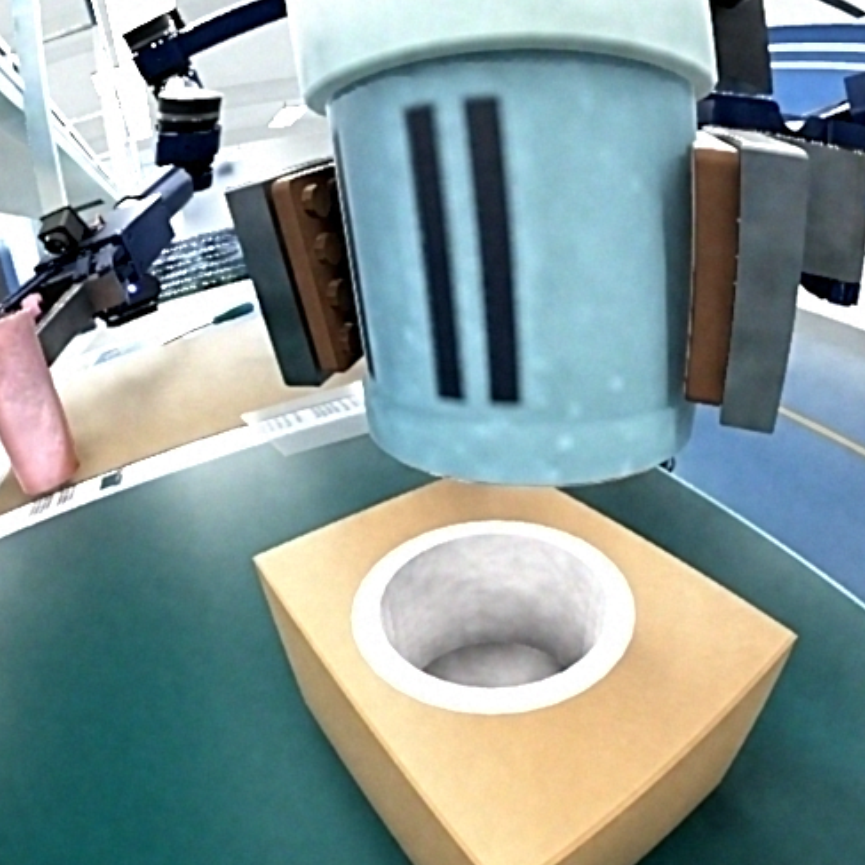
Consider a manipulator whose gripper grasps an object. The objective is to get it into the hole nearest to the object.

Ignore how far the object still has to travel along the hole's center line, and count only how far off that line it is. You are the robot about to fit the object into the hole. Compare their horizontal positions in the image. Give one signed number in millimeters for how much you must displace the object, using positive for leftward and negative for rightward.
+4.9 mm

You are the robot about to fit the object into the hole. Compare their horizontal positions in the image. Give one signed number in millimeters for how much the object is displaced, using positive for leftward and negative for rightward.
-4.9 mm

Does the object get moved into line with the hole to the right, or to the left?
left

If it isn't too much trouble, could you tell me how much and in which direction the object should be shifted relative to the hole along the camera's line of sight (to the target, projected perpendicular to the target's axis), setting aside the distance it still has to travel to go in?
8.9 mm away from the camera

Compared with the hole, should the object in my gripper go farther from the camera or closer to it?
It should go farther from the camera.

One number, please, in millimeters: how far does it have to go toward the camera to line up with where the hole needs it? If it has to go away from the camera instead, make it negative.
-8.9 mm
